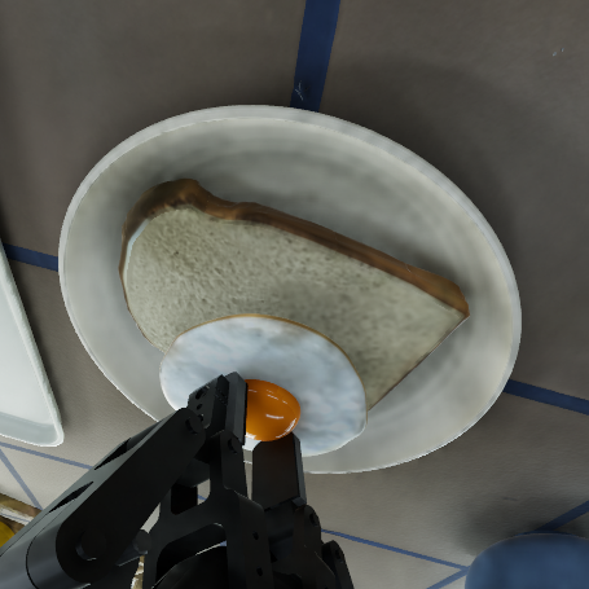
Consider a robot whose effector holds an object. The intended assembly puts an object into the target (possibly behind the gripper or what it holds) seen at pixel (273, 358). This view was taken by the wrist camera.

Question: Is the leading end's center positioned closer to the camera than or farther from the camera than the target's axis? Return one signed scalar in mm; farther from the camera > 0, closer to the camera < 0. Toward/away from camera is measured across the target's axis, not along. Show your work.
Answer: Leading end at (264, 394), target at (273, 358)
Gap along the axis ≈ 13.1 mm
Pushed straight in, it lands at (270, 373)
Its miss has a component of 15.6 px farther from the camera
Scale that way ≈ 1.44 px/mm
Offset = 15.6 / 1.44 = 10.8 mm
So: 10.8
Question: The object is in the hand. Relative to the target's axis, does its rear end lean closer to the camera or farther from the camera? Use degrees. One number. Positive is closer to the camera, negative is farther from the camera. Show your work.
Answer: Leading end at (264, 394)
10 mm back along its center line: (259, 411)
If it were straight, that would be at (259, 411)
The difference has a component of 0.3 px closer to the camera
At about 1.32 px/mm, that's 0.3 / 1.32 = 0.2 mm
Its rear end leans asin(0.2 / 10) = 1° that way, so its leading end points farther from the camera
So: 1
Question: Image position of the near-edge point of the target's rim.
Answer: (339, 131)
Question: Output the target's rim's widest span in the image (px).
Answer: 456 px
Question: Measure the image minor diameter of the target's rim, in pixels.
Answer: 336 px
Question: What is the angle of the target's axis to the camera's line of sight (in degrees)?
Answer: 47°
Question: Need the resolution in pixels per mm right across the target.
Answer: 2.2
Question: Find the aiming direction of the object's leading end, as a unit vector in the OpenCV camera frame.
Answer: [0.19, -0.72, 0.67]
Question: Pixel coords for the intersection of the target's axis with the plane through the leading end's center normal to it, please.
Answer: (266, 379)
